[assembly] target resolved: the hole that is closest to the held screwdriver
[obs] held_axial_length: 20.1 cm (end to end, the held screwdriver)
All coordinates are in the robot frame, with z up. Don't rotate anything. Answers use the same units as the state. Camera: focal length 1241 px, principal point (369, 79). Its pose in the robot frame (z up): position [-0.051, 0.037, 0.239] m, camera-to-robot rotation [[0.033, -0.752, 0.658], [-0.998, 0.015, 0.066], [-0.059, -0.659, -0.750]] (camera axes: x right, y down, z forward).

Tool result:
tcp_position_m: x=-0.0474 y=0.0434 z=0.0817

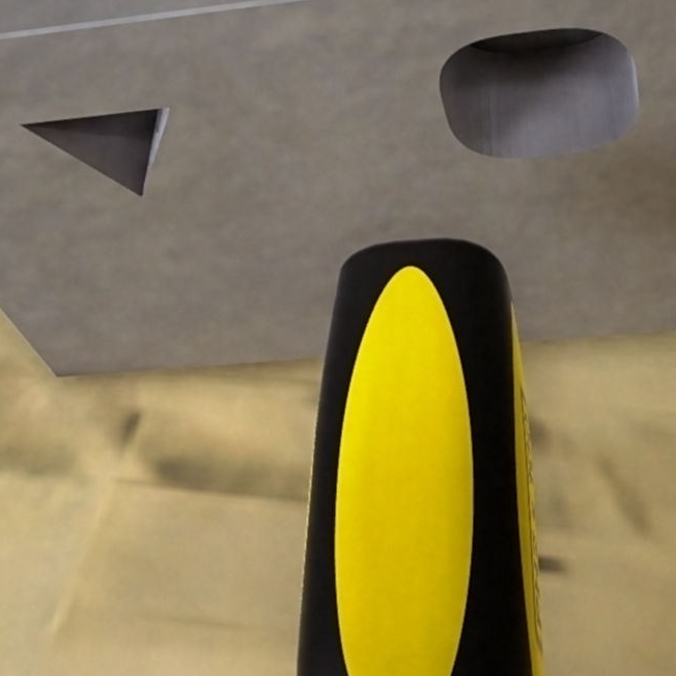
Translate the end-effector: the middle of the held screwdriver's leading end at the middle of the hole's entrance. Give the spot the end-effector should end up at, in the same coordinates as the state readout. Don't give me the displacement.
x=-0.0217 y=0.0269 z=0.0867
